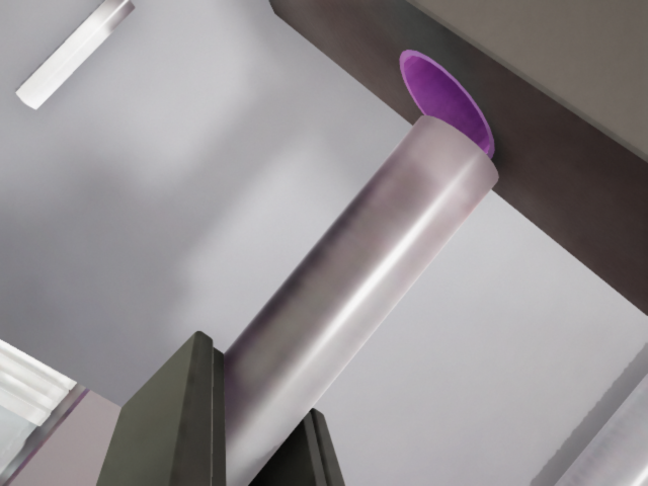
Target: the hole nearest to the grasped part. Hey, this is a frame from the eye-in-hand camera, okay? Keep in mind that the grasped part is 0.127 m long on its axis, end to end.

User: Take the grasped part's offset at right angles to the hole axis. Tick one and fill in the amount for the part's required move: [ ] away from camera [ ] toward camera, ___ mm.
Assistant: Away from camera, 1.2 mm

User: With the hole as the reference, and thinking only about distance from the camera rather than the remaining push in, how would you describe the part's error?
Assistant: Closer to the camera than the target

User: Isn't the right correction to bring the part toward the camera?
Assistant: No

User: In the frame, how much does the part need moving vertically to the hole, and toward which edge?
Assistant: 8.0 mm, toward the top edge

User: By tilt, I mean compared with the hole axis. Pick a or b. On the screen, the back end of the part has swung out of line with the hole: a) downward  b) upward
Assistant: a

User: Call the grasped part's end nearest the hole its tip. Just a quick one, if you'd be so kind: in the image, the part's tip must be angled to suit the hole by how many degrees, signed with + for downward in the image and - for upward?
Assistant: +9°
